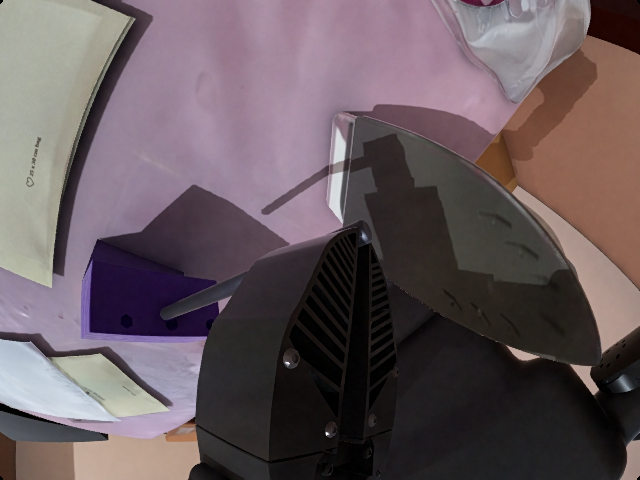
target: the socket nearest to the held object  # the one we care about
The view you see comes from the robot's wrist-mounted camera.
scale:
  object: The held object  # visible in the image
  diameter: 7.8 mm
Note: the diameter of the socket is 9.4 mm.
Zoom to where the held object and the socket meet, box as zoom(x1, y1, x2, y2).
zoom(120, 270, 220, 370)
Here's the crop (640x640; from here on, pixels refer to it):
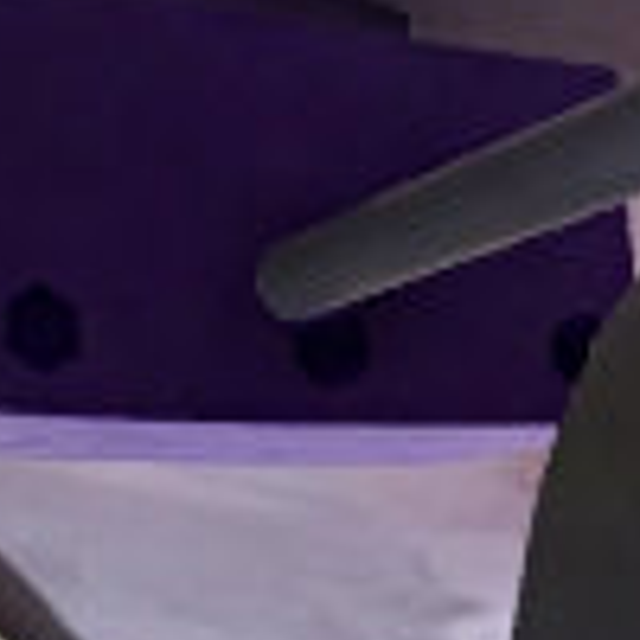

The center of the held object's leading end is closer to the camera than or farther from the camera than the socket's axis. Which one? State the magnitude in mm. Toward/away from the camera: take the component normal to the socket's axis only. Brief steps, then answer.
Leading end at (287, 281), socket at (332, 346)
Gap along the axis ≈ 8.9 mm
Pushed straight in, it lands at (255, 294)
Its miss has a component of 52.8 px closer to the camera
Scale that way ≈ 8.14 px/mm
Offset = 52.8 / 8.14 = 6.5 mm
Final answer: 6.5 mm closer

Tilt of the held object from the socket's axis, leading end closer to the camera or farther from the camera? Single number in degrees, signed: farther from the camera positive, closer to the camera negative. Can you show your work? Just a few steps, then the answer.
If it were straight, the held object would be seen about 25° from end-on
It's seen about 26° from end-on
Its tail end leans 26 - 25 = 1° farther from the camera, so its leading end points closer to the camera
Final answer: -1
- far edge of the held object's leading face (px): (319, 270)
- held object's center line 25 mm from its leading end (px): (395, 237)
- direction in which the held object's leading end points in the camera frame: [-0.81, 0.36, 0.47]
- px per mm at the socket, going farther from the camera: 8.0
